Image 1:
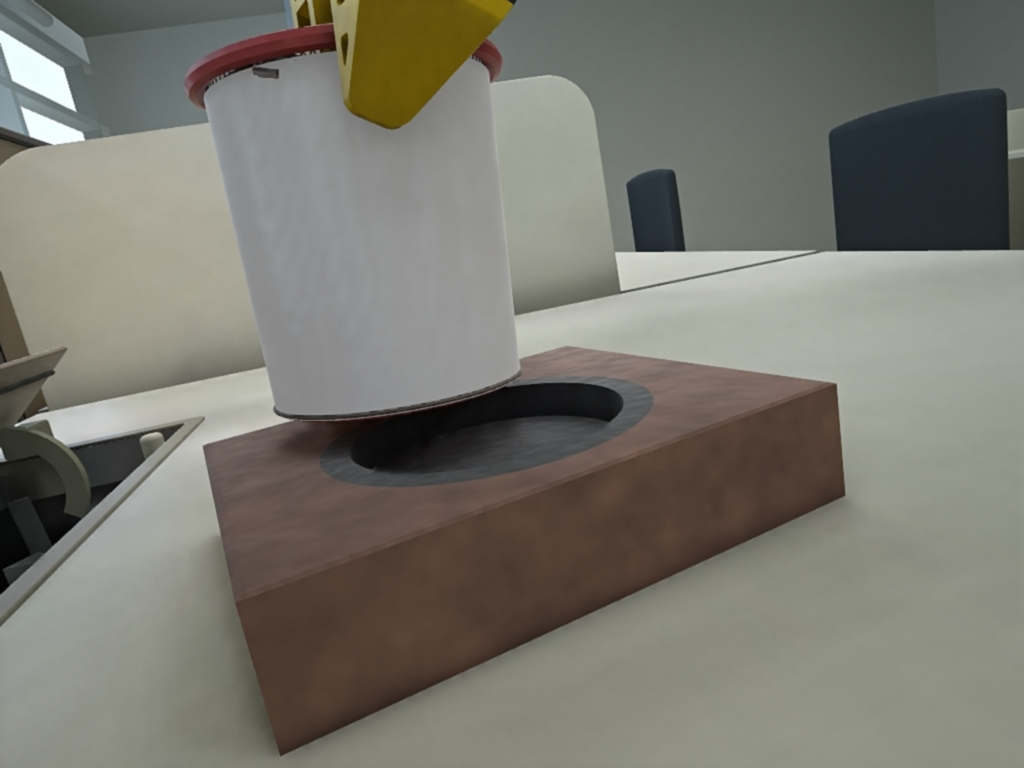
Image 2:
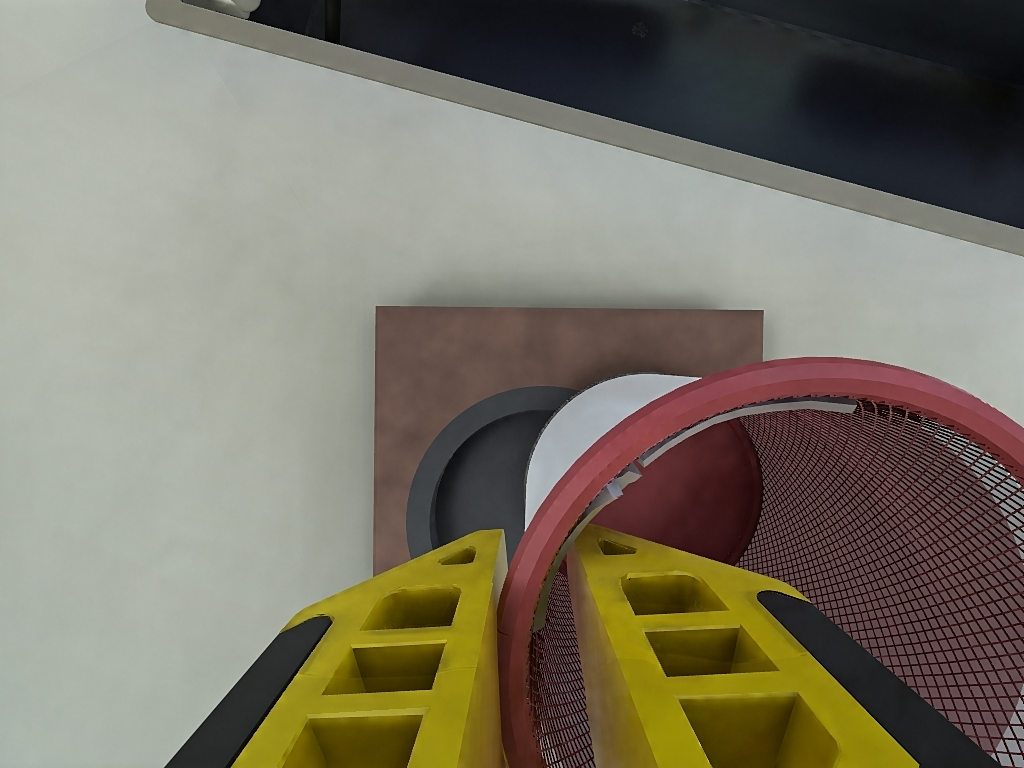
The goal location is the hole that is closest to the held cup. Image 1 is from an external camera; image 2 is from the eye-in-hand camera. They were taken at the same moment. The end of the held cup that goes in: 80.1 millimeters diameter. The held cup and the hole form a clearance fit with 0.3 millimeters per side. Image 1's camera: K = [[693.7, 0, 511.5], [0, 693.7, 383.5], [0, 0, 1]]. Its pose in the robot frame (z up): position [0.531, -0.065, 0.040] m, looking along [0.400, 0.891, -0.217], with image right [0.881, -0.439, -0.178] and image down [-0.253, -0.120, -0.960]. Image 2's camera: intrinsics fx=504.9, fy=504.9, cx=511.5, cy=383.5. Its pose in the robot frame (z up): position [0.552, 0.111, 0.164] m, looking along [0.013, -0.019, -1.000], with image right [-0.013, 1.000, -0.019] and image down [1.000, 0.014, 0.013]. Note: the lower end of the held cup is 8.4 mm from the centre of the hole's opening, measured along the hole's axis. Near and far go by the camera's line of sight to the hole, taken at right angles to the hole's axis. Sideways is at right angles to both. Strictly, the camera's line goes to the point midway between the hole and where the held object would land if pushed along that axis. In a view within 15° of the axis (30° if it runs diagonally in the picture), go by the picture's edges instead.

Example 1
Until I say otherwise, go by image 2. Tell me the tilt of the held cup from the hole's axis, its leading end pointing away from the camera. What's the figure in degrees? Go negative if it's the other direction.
-3
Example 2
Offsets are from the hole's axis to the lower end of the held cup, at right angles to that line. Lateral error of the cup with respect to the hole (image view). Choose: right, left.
Right
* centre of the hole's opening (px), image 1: (486, 420)
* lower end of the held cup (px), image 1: (401, 391)
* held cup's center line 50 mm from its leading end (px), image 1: (376, 236)
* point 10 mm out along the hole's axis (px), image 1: (480, 388)
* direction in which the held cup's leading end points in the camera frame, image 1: [0.13, 0.97, 0.18]
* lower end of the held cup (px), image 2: (643, 490)
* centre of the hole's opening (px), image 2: (543, 523)
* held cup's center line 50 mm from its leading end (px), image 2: (695, 549)
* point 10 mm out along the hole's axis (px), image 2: (544, 532)
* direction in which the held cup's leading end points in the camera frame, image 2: [0.01, -0.07, 1.00]
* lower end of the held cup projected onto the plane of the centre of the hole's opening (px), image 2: (637, 485)
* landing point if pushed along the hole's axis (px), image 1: (407, 415)
